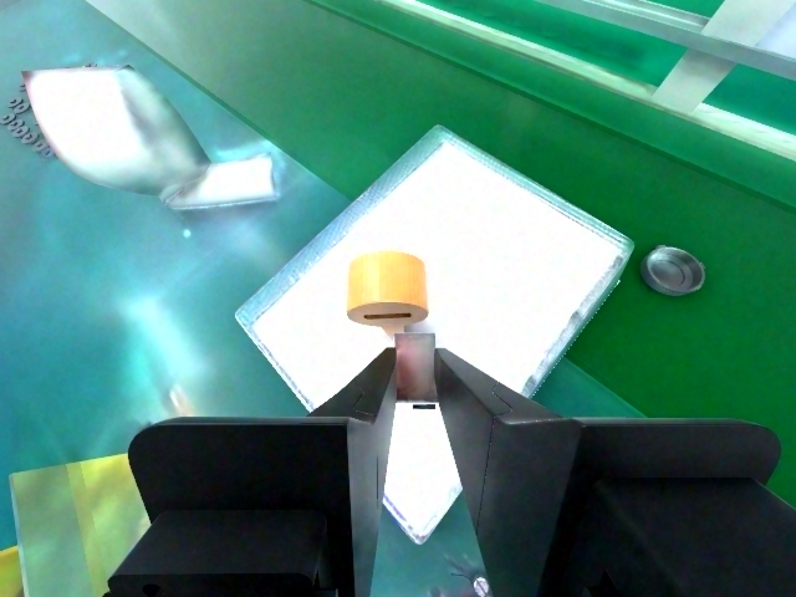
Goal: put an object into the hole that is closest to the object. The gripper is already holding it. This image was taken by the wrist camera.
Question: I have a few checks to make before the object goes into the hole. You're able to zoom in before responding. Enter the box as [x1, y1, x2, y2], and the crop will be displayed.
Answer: [310, 290, 470, 450]
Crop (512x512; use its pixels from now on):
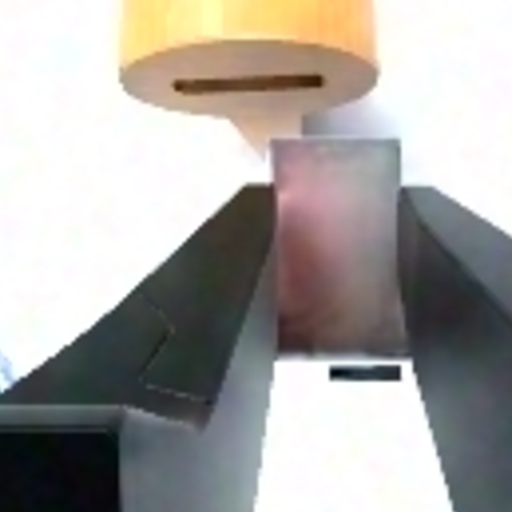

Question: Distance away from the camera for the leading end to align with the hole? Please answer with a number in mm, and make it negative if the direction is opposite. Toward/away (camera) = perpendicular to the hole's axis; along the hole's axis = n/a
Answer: -3

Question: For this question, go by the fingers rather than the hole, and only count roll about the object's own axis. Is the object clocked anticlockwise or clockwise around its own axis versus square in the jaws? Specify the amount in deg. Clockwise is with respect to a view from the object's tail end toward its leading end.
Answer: 2° anticlockwise
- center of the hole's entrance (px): [249, 84]
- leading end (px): [332, 139]
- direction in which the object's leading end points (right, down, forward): [0.00, -0.91, 0.41]
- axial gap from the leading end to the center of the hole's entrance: 7 mm
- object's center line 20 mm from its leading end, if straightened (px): [339, 291]
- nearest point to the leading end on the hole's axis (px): [250, 136]
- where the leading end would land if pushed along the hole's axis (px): [330, 88]
